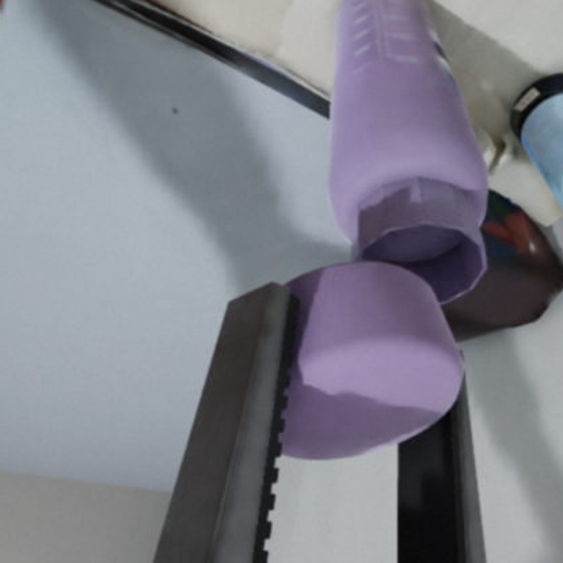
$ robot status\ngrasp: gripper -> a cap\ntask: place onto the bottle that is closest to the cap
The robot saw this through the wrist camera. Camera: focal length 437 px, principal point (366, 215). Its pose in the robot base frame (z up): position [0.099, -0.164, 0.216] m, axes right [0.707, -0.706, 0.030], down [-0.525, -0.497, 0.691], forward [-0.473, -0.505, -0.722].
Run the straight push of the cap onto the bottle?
No. Tilt the cap's tail end 11° left, pivoting on its leading end. Shift the cap 25.8 mm right and 14.7 mm farther from the camera. Then guide it straight on.
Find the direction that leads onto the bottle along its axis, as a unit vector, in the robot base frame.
[0.00, 0.00, -1.00]
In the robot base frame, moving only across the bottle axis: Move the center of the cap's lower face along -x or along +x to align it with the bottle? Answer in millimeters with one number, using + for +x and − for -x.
10.0
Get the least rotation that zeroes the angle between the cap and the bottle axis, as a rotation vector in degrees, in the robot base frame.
[-6, -9, 0]
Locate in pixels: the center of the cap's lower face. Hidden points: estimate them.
(344, 325)
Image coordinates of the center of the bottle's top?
(419, 269)
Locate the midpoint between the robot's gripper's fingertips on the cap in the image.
(358, 316)
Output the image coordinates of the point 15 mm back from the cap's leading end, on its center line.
(354, 371)
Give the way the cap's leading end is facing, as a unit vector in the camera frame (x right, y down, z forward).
[-0.22, -0.64, 0.73]
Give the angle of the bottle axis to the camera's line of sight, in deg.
51
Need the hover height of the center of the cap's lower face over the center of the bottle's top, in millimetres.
30.6
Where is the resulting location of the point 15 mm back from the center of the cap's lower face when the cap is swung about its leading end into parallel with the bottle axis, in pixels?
(343, 374)
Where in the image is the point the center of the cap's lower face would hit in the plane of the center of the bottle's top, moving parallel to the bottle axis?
(344, 248)
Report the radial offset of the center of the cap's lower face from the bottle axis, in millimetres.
29.7
